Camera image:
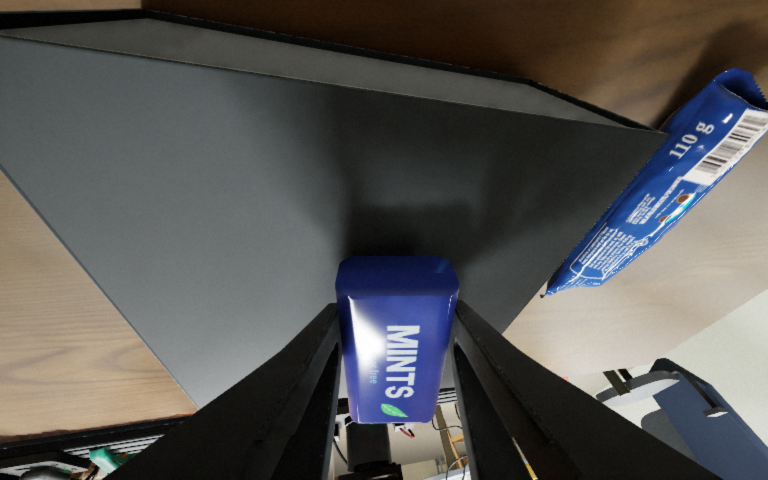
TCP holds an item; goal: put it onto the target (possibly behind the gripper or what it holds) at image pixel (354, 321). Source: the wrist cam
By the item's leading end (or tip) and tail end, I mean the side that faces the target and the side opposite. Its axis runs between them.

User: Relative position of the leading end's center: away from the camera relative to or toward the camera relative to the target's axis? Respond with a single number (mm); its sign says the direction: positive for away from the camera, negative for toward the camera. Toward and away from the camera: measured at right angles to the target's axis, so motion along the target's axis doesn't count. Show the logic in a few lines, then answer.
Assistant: Leading end at (392, 327), target at (354, 321)
Gap along the axis ≈ 10.3 mm
Pushed straight on, it lands at (389, 307)
Its miss has a component of 9.4 px toward the camera
Scale that way ≈ 1.16 px/mm
Offset = 9.4 / 1.16 = 8.1 mm
=> -8.1

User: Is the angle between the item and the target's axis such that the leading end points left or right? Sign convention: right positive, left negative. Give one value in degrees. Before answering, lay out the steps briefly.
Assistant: Leading end at (392, 327)
20 mm back along its center line: (394, 368)
If it were straight, that would be at (401, 373)
The difference has a component of 6.3 px left
At about 2.61 px/mm, that's 6.3 / 2.61 = 2.4 mm
Its tail end leans asin(2.4 / 20) = 7° that way, so its leading end points right
=> 7

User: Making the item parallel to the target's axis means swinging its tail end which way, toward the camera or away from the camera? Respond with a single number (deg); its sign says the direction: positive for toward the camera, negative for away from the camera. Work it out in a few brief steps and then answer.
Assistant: If it were straight, the item would be seen about 61° from end-on
It's seen about 49° from end-on
Its tail end leans 61 - 49 = 12° toward the camera, so its leading end points away from the camera
=> -12

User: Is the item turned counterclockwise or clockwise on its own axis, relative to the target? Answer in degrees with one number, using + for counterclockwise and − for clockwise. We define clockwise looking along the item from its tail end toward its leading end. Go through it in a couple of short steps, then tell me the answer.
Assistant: Across its leading end, its midline runs from (352, 327) to (432, 326)
Matched to the target, that would run from (352, 323) to (431, 330)
So it's rolled about 8° counterclockwise
=> 8
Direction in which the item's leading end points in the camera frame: [-0.01, -0.51, 0.86]
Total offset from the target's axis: 19.1 mm
